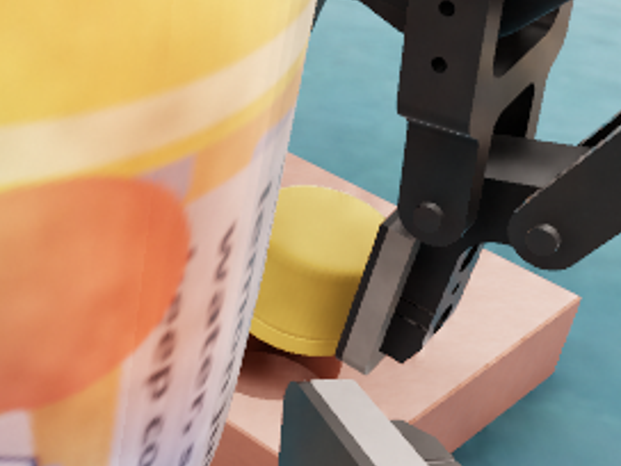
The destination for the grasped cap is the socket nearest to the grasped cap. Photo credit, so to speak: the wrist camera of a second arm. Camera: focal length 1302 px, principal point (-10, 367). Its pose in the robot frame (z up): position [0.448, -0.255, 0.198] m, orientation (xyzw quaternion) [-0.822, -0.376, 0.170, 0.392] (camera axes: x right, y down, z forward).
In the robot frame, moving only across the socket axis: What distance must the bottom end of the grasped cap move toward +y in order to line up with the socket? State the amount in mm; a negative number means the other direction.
-0.3
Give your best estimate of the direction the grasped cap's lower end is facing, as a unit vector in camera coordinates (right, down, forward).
[-0.11, 0.72, 0.69]
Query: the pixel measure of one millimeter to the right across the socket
4.7
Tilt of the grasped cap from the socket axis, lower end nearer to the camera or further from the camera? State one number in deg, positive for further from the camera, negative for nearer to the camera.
3
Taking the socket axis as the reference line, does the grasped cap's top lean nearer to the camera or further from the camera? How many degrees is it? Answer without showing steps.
3° nearer
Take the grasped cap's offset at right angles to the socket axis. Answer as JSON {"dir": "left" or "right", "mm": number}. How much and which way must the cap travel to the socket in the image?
{"dir": "left", "mm": 4.6}
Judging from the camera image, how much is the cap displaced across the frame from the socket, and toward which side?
4.6 mm toward the right
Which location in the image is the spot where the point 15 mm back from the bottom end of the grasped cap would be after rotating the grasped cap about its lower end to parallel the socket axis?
(311, 244)
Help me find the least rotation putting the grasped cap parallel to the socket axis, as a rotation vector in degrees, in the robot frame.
[1, -7, 0]
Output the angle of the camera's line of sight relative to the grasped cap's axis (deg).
52
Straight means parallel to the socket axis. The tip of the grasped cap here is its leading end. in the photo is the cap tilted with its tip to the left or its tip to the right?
left
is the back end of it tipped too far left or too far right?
right
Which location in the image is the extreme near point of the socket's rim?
(257, 398)
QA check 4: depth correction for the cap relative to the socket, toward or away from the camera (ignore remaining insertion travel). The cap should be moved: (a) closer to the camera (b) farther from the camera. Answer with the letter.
b
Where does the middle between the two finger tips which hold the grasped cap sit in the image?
(302, 275)
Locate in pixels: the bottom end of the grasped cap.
(299, 305)
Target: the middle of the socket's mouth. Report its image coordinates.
(267, 352)
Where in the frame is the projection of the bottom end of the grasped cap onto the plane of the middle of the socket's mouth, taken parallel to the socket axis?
(287, 363)
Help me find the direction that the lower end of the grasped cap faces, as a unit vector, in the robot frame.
[-0.11, -0.02, -0.99]
